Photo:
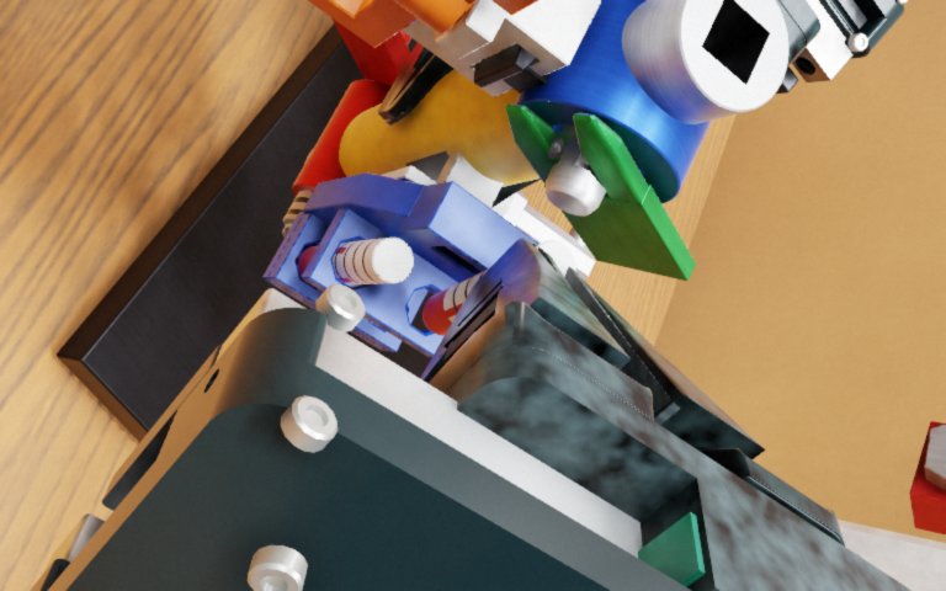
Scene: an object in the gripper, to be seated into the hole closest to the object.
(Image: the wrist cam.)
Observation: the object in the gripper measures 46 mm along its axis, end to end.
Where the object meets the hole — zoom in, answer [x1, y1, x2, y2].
[340, 240, 470, 370]
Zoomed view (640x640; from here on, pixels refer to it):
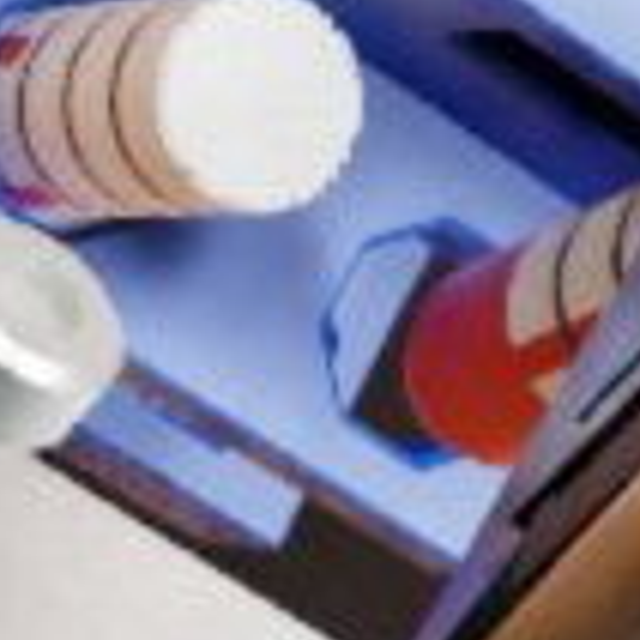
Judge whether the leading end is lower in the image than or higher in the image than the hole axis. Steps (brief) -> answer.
Leading end at x=473, y=380, hole at x=432, y=343
Gap along the axis ≈ 9.0 mm
Pushed straight in, it lands at x=380, y=376
Its miss has a component of 34.6 px down in the image
Scale that way ≈ 22.42 px/mm
Offset = 34.6 / 22.42 = 1.5 mm
Answer: Lower
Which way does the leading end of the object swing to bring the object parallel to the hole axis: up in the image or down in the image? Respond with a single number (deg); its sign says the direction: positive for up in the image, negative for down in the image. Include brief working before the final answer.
Leading end at x=473, y=380
10 mm back along its center line: x=582, y=331
If it were straight, that would be at x=584, y=384
The difference has a component of 52.7 px up in the image
At about 24.22 px/mm, that's 52.7 / 24.22 = 2.2 mm
Its back end leans asin(2.2 / 10) = 13° that way, so its leading end points down in the image
Answer: +13
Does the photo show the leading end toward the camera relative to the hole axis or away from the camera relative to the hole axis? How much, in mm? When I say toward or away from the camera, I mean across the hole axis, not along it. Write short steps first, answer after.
Leading end at x=473, y=380, hole at x=432, y=343
Gap along the axis ≈ 9.0 mm
Pushed straight in, it lands at x=380, y=376
Its miss has a component of 51.3 px toward the camera
Scale that way ≈ 20.07 px/mm
Offset = 51.3 / 20.07 = 2.6 mm
Answer: 2.6 mm toward
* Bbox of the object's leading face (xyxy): [391, 291, 553, 468]
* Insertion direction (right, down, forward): [-0.49, 0.00, 0.87]
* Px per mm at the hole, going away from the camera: 20.0
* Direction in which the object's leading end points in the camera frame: [-0.48, 0.22, 0.85]
